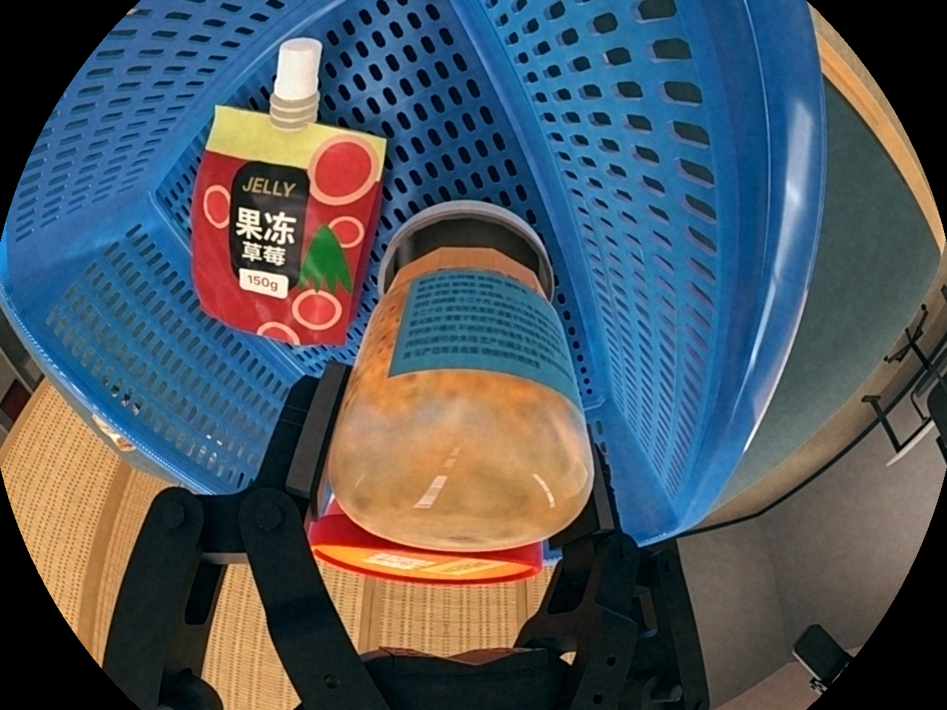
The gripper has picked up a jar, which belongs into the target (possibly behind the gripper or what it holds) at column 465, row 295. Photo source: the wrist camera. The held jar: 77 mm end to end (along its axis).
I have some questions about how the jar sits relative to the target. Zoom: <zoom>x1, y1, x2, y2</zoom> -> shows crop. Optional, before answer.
<zoom>130, 100, 720, 690</zoom>
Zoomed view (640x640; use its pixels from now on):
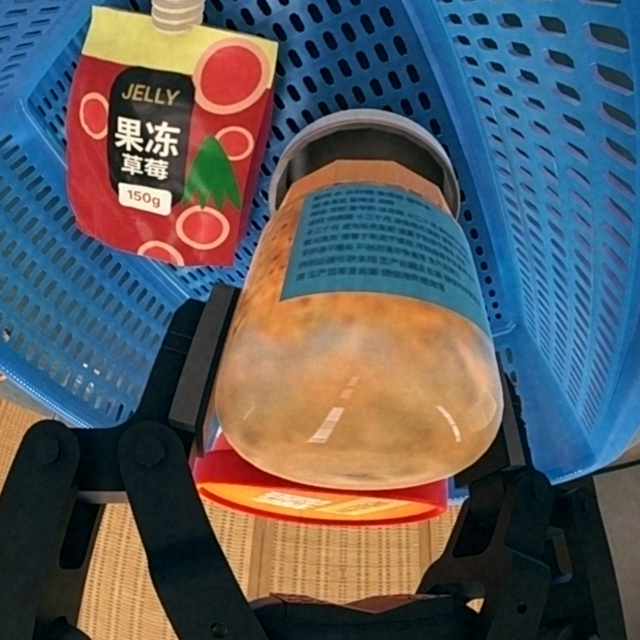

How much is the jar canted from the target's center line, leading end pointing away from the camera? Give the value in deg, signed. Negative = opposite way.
-1

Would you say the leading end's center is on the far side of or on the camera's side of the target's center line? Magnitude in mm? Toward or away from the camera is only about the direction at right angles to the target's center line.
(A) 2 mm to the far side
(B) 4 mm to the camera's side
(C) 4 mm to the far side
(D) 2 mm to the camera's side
C

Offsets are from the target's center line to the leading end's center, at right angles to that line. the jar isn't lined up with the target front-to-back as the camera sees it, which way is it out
back, away from the camera

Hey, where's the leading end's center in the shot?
(364, 239)

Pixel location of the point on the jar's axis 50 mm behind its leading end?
(359, 369)

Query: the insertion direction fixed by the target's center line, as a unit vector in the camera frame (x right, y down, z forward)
[0.01, -0.71, 0.71]

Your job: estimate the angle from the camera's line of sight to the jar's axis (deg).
41°

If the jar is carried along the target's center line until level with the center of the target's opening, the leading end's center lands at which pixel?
(365, 220)
